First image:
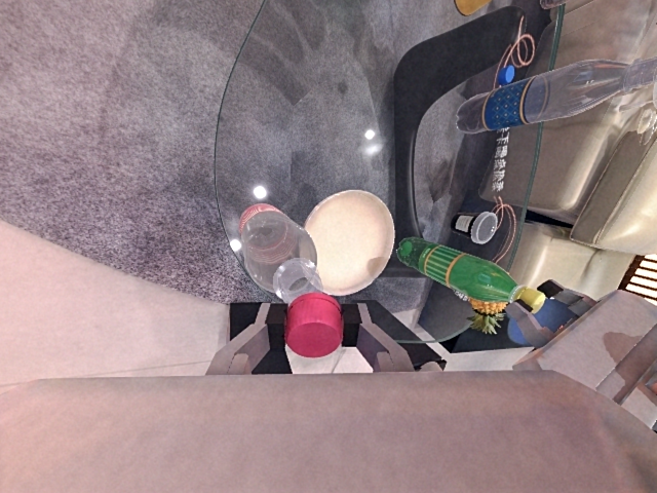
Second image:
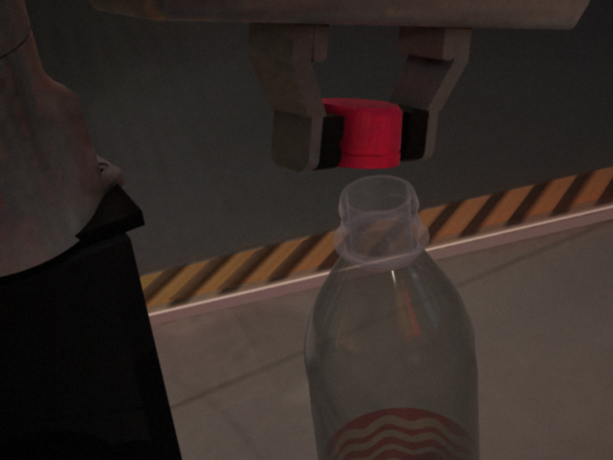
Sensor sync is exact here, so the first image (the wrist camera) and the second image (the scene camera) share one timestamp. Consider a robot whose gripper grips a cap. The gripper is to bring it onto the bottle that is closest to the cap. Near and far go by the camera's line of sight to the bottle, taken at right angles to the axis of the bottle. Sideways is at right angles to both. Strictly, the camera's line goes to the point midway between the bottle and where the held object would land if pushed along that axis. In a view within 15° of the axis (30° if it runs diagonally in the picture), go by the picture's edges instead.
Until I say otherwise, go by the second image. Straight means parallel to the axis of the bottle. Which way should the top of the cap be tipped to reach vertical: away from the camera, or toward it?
toward
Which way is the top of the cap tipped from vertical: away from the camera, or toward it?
away
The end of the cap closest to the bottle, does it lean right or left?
It leans left.
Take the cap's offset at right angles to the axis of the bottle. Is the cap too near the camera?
No
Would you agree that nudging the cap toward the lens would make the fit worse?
No
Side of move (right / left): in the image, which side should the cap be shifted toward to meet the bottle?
Right
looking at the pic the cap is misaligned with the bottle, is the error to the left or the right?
to the left
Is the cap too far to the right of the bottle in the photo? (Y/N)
N
